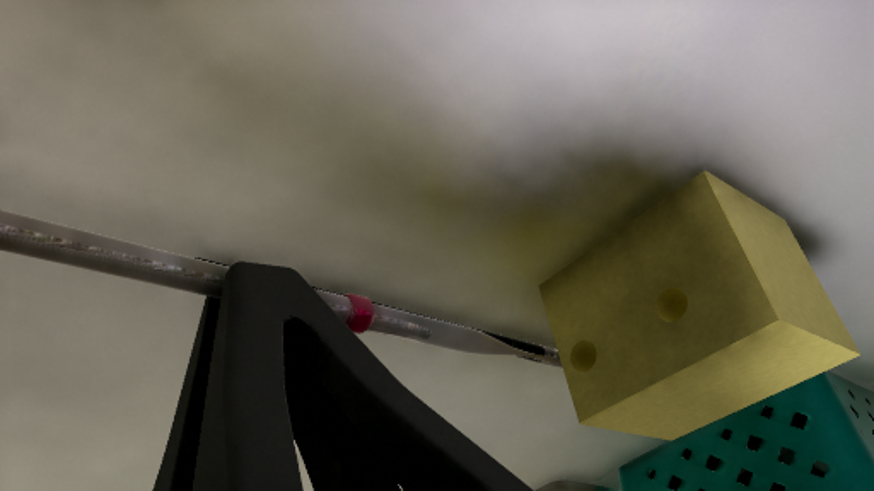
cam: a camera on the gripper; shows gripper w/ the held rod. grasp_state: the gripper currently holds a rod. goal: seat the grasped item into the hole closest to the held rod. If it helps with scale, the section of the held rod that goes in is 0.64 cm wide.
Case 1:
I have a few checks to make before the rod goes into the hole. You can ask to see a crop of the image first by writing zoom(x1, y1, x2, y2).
zoom(490, 280, 670, 460)
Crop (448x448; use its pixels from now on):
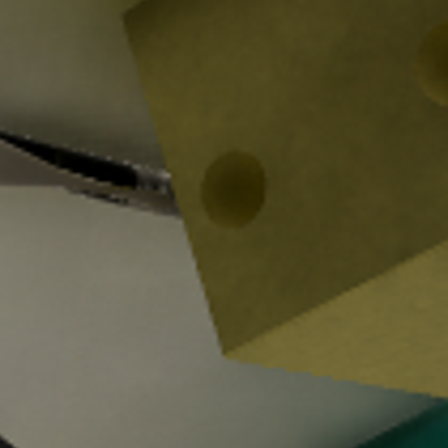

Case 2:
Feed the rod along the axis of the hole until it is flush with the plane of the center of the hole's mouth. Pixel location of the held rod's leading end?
[193, 209]

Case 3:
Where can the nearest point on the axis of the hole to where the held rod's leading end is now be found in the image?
[212, 183]

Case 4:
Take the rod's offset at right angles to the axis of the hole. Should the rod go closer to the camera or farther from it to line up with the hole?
Closer

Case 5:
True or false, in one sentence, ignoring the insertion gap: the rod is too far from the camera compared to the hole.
True, it is too far from the camera.

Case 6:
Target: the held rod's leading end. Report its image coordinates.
[171, 204]

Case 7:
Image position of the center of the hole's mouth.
[233, 189]

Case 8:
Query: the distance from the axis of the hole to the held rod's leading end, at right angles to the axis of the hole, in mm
6.0
